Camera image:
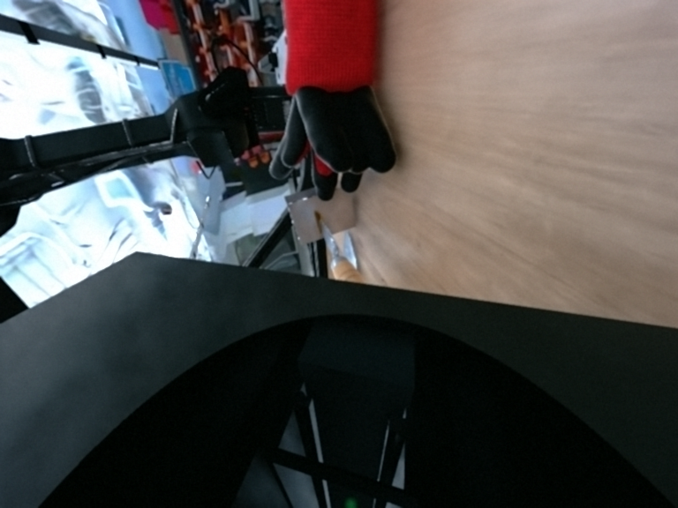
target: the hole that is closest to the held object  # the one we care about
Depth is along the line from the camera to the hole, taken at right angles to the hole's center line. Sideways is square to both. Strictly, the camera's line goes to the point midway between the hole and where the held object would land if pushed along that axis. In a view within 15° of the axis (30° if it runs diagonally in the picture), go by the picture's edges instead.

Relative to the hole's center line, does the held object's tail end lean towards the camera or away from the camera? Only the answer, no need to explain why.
towards

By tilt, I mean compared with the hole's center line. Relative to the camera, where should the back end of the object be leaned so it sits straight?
Away from the camera

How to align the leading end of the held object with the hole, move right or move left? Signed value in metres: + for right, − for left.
0.0013
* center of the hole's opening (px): (320, 222)
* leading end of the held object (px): (319, 222)
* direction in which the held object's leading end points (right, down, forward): [-0.32, -0.50, 0.80]
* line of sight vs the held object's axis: 28°
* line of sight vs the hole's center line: 31°
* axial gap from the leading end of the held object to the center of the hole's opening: 0.0020 m
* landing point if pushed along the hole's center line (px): (319, 221)
